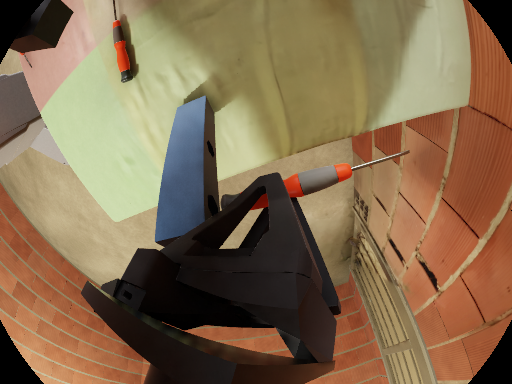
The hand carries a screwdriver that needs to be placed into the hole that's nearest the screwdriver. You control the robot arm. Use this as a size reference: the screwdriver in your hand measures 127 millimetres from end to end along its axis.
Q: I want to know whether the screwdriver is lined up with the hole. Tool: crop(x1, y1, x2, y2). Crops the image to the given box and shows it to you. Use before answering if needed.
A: crop(170, 130, 320, 280)
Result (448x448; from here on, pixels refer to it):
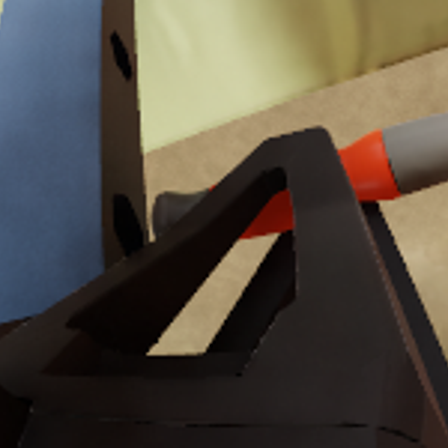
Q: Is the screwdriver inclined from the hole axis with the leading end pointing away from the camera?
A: yes
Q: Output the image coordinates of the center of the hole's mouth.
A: [129, 229]
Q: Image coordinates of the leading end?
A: [163, 229]
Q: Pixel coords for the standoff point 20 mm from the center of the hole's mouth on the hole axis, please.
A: [210, 205]
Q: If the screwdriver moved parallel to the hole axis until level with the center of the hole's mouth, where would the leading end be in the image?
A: [131, 239]
